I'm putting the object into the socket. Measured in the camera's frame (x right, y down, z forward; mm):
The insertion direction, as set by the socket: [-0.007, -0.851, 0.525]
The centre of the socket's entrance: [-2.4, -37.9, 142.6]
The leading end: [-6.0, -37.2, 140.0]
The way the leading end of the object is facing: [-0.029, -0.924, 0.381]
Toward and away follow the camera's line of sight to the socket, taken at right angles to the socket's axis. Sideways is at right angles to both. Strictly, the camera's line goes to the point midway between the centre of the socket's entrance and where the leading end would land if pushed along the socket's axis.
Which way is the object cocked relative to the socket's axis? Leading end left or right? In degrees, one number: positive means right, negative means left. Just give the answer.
-2

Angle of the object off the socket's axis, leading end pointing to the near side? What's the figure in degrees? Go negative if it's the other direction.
9

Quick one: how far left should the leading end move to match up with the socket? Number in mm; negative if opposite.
-3.8

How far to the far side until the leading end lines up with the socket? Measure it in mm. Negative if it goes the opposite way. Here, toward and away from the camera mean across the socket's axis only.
1.7
